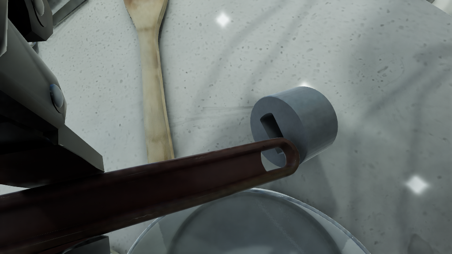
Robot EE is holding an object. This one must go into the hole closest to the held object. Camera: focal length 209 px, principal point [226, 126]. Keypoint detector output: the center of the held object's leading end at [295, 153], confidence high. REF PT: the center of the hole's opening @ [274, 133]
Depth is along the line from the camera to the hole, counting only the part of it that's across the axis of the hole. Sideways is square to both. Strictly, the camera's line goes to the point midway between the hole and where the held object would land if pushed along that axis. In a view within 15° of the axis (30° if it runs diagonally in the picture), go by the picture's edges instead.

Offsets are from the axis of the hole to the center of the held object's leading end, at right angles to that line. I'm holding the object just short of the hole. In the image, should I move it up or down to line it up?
up

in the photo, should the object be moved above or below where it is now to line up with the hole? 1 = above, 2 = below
1

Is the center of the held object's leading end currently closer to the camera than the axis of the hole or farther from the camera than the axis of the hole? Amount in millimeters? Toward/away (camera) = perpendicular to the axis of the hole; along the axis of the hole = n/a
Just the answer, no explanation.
11.4 mm closer

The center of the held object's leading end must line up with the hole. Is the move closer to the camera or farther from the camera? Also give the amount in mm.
11.4 mm farther

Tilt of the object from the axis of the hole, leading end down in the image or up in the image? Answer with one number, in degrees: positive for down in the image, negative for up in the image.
10

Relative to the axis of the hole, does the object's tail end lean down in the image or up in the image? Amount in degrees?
10° up
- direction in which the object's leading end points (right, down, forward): [0.89, -0.13, 0.44]
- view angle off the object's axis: 47°
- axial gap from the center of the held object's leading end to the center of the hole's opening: 3.1 mm
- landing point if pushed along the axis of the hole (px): [299, 151]
